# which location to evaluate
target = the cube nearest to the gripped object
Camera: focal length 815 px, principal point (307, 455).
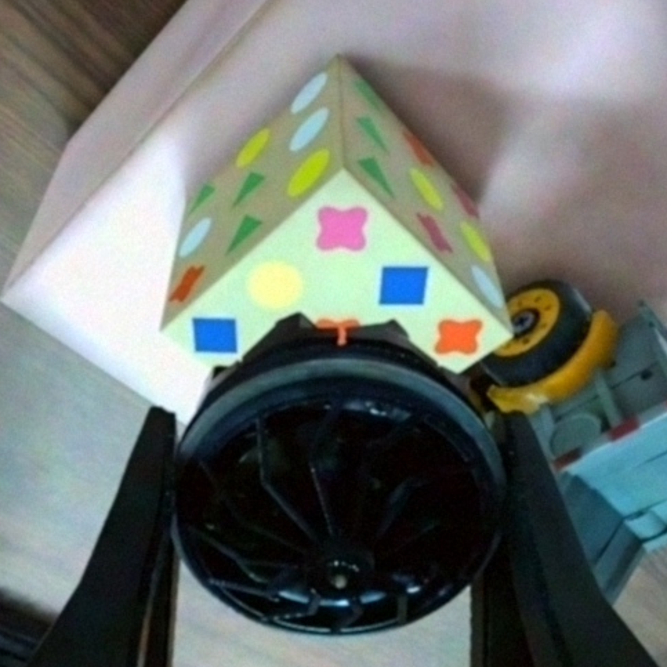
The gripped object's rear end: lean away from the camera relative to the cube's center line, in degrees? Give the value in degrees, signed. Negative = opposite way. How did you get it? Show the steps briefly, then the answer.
If it were straight, the gripped object would be seen about 45° from end-on
It's seen about 32° from end-on
Its rear end leans 45 - 32 = 13° toward the camera, so its leading end points away from the camera
=> -13

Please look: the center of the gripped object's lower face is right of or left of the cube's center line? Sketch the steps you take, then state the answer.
Leading end at (335, 435), cube at (336, 336)
Gap along the axis ≈ 40.2 mm
Pushed straight on, it lands at (330, 300)
Its miss has a component of 4.7 px left
Scale that way ≈ 4.7 px/mm
Offset = 4.7 / 4.7 = 1.0 mm
=> Left

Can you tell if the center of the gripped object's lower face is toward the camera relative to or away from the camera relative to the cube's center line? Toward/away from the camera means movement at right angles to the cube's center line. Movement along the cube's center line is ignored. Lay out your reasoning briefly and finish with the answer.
Leading end at (335, 435), cube at (336, 336)
Gap along the axis ≈ 40.2 mm
Pushed straight on, it lands at (330, 300)
Its miss has a component of 36.8 px toward the camera
Scale that way ≈ 3.83 px/mm
Offset = 36.8 / 3.83 = 9.6 mm
=> Toward

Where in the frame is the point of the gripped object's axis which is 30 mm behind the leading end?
(341, 545)

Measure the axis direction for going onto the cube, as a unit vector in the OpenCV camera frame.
[0.00, -0.72, 0.70]

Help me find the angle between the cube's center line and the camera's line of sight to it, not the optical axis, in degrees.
38°

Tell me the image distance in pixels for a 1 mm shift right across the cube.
4.6

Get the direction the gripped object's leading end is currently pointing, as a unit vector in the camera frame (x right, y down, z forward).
[0.00, -0.55, 0.84]

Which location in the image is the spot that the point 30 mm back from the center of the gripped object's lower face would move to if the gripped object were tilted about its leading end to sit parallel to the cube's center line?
(340, 577)

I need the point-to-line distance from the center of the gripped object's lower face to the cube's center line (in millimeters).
9.7 mm
